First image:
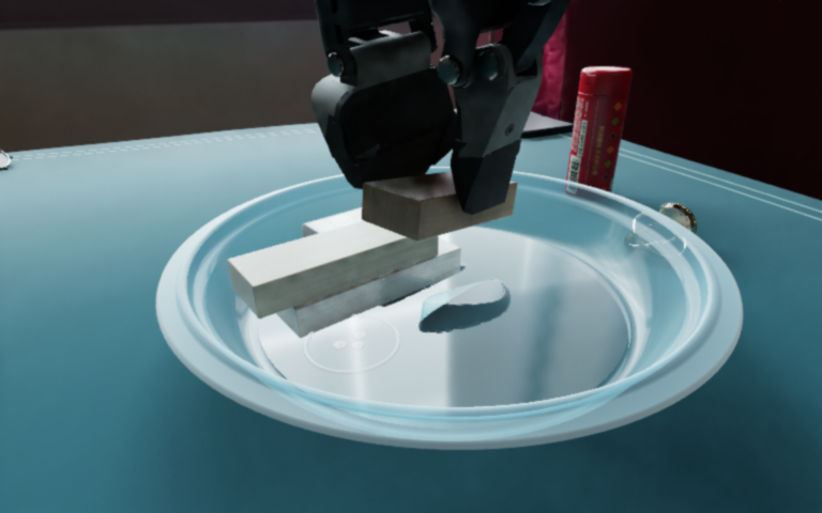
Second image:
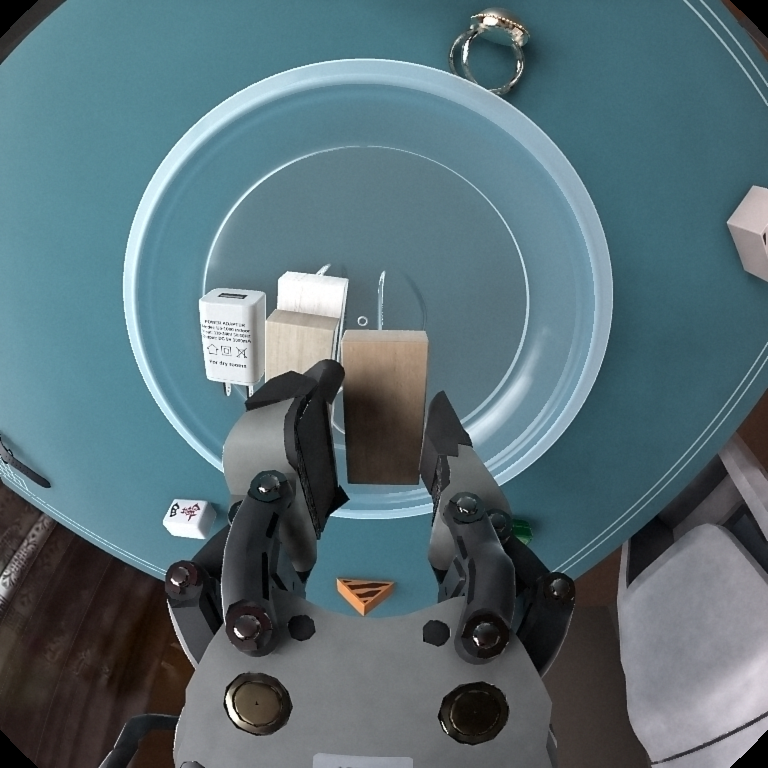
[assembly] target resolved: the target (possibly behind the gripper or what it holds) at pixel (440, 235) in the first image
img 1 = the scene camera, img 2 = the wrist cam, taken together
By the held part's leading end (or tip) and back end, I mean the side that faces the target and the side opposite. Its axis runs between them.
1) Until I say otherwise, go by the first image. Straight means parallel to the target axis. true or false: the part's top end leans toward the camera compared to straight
false
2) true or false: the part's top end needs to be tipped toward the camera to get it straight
true
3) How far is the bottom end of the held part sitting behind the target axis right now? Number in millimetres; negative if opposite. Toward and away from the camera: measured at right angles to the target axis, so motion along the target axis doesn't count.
-19
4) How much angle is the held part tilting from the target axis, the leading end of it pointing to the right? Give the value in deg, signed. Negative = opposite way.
-5
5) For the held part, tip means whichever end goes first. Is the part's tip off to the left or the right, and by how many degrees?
The left, 5°
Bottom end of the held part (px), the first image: [441, 217]
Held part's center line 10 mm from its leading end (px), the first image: [444, 193]
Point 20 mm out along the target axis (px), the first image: [440, 192]
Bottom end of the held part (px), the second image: [384, 403]
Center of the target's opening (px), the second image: [355, 352]
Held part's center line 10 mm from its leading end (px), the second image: [384, 415]
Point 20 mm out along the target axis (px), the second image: [350, 377]
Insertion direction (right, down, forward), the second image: [0.02, -0.53, 0.85]
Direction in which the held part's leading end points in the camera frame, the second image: [0.02, -0.41, 0.91]
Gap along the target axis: 16 mm
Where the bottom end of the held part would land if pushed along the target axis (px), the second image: [385, 381]
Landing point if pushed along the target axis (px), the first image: [440, 253]
